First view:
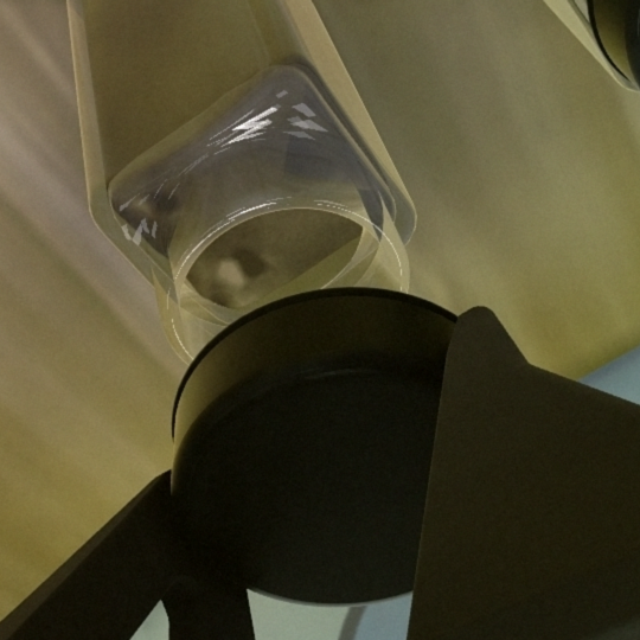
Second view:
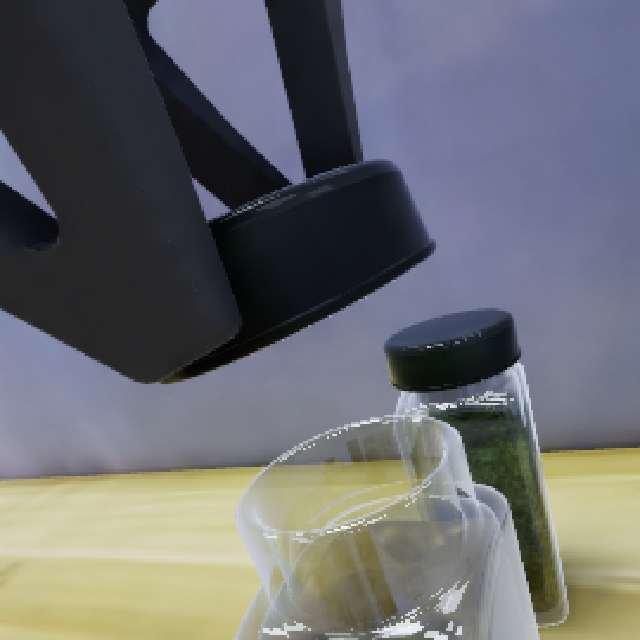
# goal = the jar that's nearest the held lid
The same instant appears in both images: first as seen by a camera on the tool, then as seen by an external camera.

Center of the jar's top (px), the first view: (288,302)
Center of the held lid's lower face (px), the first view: (342,425)
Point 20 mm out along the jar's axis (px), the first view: (318,397)
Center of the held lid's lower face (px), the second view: (306,308)
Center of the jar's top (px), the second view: (350,463)
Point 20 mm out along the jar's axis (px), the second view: (310,350)
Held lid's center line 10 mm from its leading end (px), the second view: (271,245)
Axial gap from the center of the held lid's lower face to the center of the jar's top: 26.0 mm
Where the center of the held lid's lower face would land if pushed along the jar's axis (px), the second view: (357,457)
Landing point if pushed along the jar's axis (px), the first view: (300,298)
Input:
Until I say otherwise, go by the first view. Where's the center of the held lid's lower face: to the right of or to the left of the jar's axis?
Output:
Right
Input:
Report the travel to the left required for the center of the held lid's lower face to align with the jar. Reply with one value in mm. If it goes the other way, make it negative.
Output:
1.9
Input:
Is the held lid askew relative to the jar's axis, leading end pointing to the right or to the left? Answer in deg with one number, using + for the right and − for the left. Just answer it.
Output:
8
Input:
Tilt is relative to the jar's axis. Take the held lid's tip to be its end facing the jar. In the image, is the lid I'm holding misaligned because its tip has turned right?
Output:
Yes
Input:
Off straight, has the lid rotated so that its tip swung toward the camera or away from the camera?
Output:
Away from the camera
